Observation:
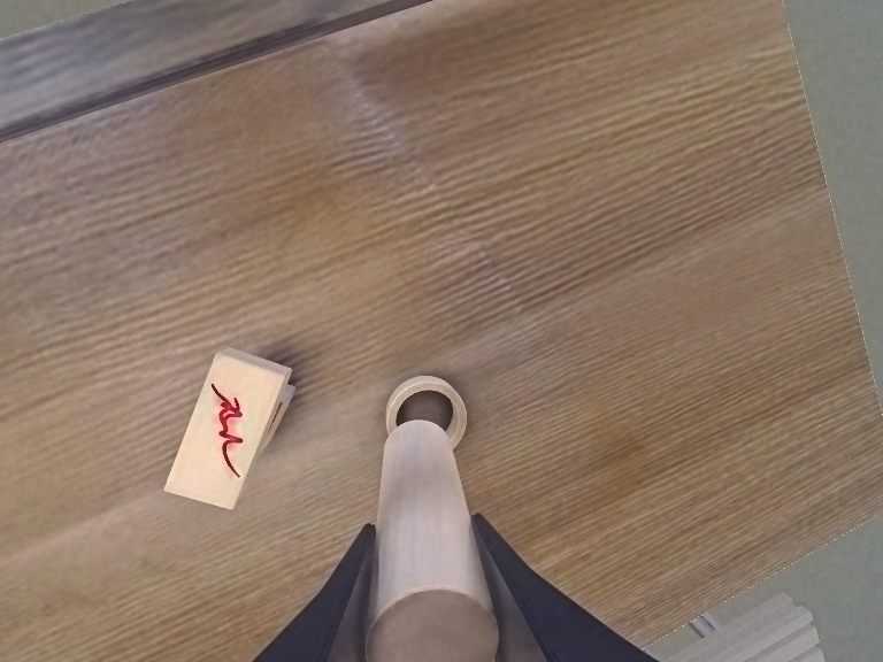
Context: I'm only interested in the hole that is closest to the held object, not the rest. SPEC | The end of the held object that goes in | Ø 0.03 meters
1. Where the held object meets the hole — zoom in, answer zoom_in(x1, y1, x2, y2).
zoom_in(200, 272, 590, 662)
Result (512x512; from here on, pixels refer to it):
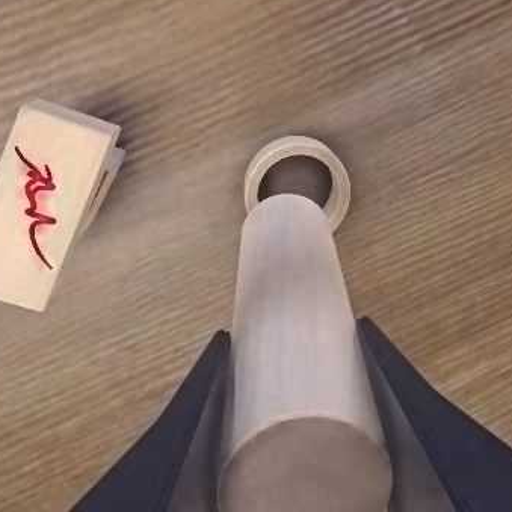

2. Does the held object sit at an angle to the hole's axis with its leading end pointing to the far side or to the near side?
Near side

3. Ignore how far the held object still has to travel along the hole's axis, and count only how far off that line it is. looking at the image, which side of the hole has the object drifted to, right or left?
left

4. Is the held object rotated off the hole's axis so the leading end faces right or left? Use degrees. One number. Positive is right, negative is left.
5

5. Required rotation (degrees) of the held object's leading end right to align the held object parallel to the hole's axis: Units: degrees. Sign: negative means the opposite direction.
-5

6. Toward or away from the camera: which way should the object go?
Toward the camera

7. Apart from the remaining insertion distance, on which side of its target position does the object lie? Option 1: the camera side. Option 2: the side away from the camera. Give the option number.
2

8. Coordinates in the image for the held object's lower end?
[286, 235]

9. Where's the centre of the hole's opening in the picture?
[298, 195]

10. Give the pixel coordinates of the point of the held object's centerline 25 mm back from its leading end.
[289, 276]

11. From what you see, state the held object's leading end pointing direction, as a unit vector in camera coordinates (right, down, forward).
[-0.09, -0.18, 0.98]

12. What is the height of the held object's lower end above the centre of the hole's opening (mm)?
30.2 mm

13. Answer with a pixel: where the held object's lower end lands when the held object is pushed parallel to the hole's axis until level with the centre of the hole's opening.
[278, 205]
